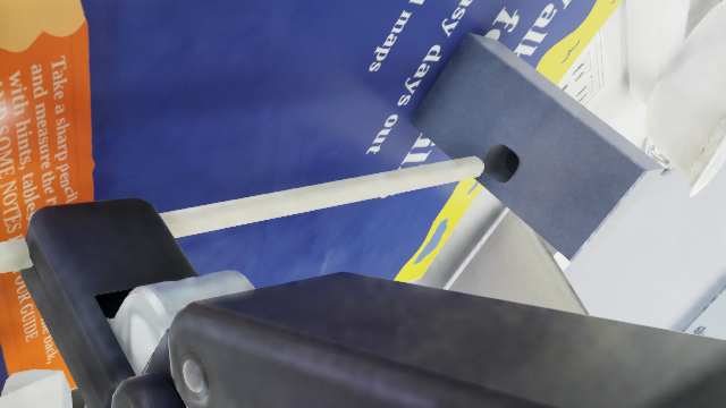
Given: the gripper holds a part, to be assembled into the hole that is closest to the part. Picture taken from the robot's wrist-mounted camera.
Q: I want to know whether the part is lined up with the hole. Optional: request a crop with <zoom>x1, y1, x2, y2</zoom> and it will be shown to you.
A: <zoom>410, 110, 540, 240</zoom>
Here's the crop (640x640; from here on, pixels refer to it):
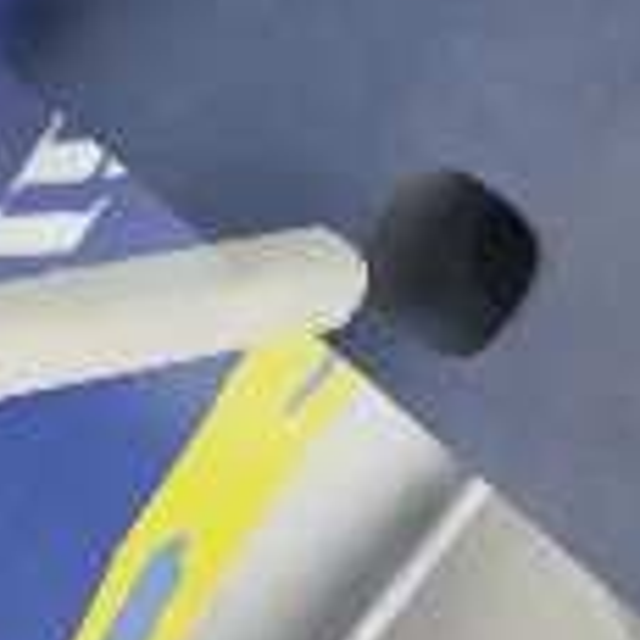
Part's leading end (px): x=327, y=277
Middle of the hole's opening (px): x=448, y=262
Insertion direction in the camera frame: [0.54, -0.08, 0.84]
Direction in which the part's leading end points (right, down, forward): [0.67, -0.14, 0.73]
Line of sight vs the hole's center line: 23°
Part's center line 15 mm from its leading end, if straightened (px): x=210, y=286
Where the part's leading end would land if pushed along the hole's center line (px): x=383, y=272
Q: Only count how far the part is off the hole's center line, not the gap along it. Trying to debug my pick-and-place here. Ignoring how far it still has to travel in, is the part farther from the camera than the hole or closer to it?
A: Farther
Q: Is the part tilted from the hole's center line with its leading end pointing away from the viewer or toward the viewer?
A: Toward
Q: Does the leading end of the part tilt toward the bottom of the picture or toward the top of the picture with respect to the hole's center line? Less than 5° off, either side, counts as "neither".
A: neither
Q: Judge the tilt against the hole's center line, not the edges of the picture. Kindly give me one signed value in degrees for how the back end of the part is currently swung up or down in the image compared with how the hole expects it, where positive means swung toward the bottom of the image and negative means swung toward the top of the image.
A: +3°
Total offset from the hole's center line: 4.1 mm
